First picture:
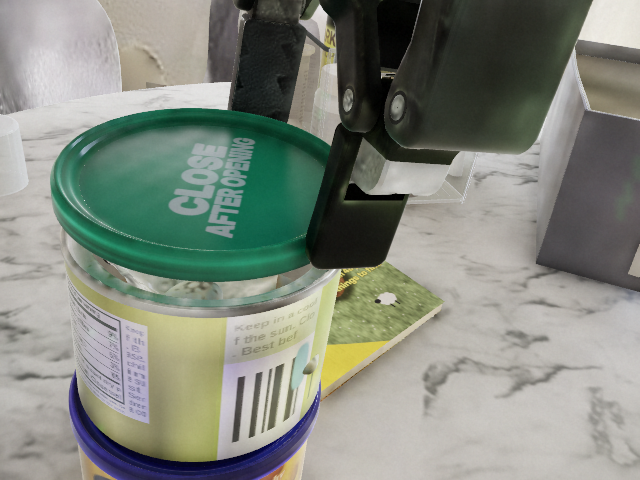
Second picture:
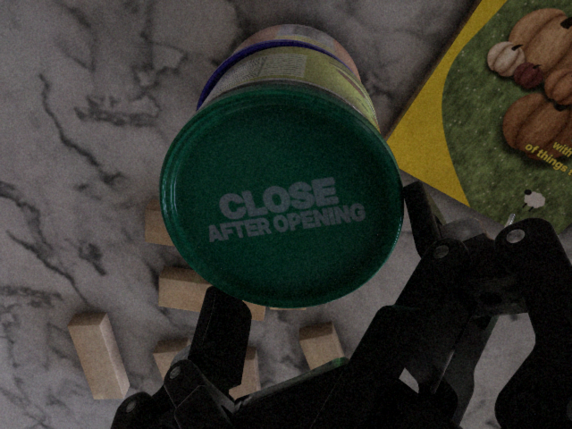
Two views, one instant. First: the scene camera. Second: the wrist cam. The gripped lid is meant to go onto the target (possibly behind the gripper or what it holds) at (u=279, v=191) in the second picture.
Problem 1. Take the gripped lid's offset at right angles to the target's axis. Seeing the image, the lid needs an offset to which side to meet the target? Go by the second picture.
The left

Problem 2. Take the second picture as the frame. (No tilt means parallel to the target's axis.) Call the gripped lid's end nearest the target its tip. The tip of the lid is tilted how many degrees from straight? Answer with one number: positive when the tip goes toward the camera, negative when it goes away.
+2°

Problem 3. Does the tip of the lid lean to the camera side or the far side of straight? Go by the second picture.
It leans to the camera side, by 2°.

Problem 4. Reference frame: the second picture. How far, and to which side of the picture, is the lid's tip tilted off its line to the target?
3° to the right

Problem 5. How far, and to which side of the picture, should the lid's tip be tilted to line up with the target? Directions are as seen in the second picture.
3° to the left

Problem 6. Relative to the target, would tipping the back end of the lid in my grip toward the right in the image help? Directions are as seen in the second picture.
Yes

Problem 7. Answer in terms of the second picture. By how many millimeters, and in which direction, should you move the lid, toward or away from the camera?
1 mm away from the camera

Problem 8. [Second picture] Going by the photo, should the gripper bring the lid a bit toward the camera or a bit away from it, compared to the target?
A bit away from the camera, 1 mm.
